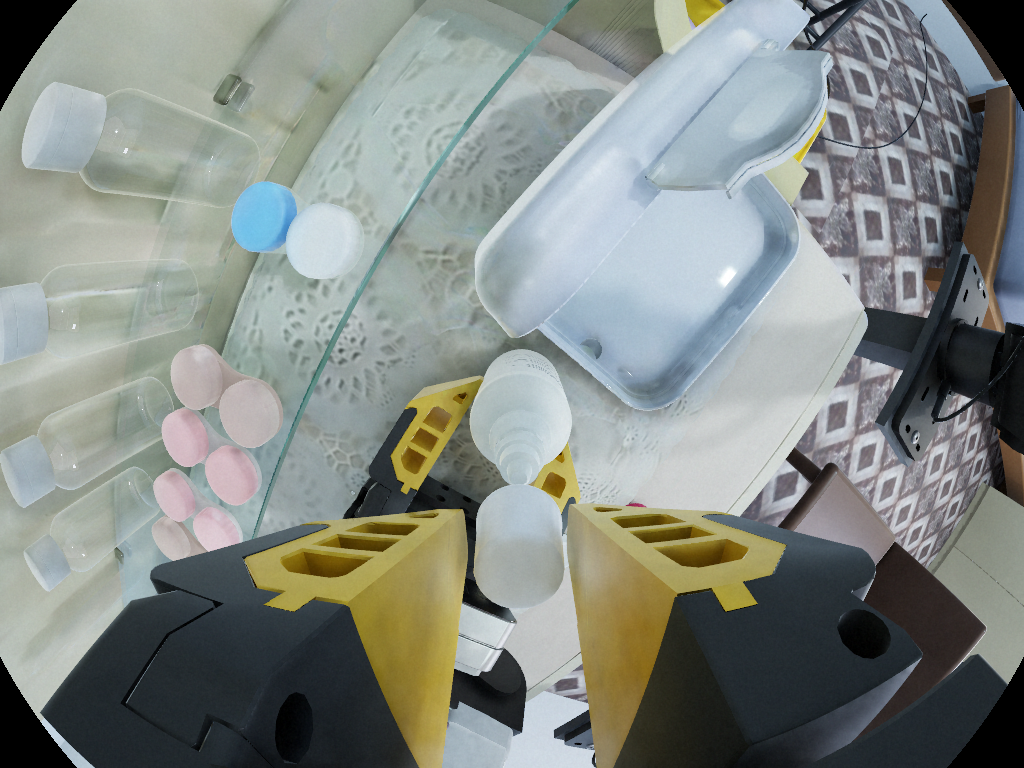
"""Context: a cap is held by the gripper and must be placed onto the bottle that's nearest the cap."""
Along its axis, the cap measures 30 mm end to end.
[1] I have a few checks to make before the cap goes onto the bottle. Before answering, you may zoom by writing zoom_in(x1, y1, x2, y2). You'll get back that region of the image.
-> zoom_in(440, 450, 630, 640)
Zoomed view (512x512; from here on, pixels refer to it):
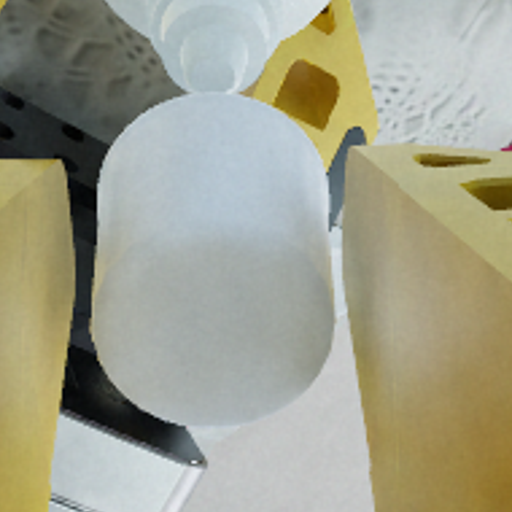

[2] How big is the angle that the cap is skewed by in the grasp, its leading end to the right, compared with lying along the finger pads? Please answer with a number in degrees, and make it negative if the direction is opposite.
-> 0

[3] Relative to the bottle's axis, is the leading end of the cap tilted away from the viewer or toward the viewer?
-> away

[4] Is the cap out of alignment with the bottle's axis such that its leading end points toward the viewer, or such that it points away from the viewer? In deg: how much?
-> 13° away

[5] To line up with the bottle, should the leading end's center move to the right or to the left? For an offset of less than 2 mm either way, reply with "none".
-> none

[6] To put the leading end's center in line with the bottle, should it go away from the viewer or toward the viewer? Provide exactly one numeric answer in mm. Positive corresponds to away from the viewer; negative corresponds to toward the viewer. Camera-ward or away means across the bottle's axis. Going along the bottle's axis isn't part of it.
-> -7.5

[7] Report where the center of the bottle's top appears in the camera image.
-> [213, 77]

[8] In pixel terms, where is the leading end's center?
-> [213, 199]

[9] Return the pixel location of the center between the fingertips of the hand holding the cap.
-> [212, 224]

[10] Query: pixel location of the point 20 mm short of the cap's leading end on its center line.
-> [213, 281]

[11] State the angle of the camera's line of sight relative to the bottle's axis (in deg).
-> 28

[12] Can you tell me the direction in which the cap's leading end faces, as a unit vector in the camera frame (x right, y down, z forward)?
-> [0.02, -0.04, 1.00]

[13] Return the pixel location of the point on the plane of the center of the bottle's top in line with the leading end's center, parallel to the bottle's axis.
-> [213, 132]

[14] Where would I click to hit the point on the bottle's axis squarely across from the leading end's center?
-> [213, 141]
